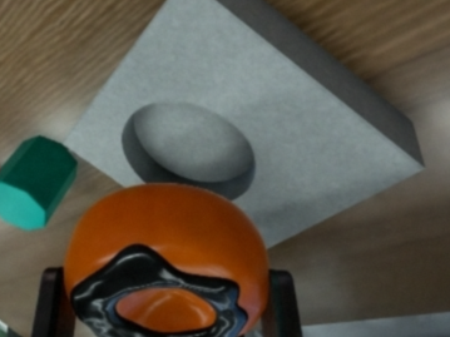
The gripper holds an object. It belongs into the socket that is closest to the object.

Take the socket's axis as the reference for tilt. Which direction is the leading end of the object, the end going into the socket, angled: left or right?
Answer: left
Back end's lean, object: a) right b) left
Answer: a
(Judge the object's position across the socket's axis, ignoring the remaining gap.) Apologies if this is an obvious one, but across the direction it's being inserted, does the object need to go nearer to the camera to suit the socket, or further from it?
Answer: further
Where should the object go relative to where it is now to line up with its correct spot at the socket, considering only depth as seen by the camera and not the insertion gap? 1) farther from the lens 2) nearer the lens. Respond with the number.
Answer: 1
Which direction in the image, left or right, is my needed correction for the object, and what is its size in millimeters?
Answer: Left, 4 mm
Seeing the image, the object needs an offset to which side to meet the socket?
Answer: The left
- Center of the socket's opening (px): [186, 157]
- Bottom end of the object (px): [168, 236]
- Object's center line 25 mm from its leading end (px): [166, 314]
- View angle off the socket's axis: 46 degrees
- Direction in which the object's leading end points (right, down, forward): [0.03, -0.61, 0.79]
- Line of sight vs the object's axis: 55 degrees
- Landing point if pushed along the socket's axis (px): [204, 133]
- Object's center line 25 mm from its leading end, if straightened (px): [143, 310]
